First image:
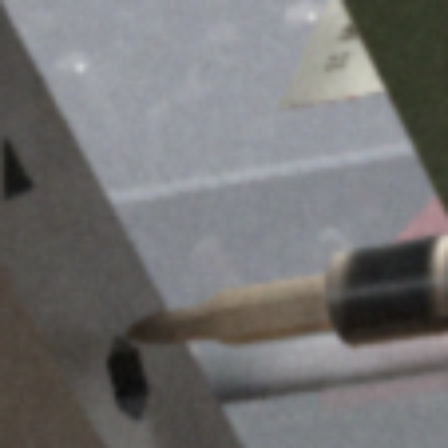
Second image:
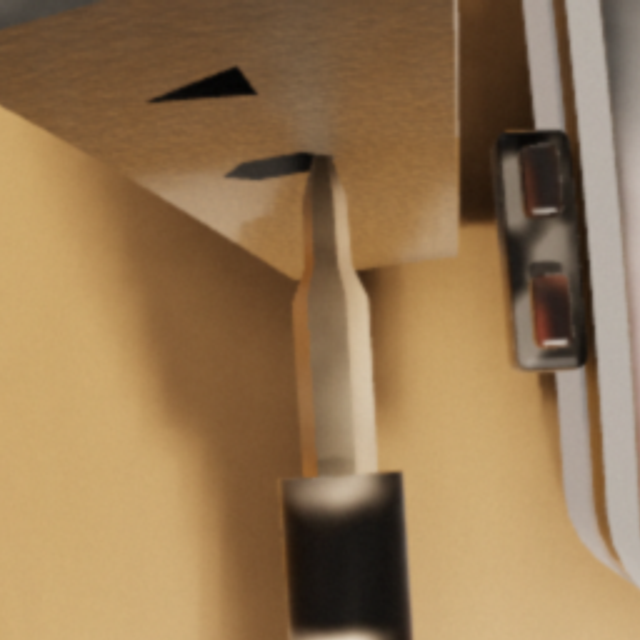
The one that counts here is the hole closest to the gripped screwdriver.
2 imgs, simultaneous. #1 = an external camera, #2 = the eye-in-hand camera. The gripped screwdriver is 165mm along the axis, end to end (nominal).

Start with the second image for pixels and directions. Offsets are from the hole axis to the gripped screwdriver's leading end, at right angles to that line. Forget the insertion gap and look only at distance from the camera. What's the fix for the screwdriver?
Move it away from the camera.
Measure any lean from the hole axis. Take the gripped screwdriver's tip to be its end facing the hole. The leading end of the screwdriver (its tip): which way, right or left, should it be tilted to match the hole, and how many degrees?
Left, 5.2°
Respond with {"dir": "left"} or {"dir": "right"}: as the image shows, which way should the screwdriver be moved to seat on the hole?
{"dir": "left"}
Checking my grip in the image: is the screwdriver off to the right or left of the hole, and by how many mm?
Right, 2 mm
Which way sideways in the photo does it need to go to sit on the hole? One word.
left
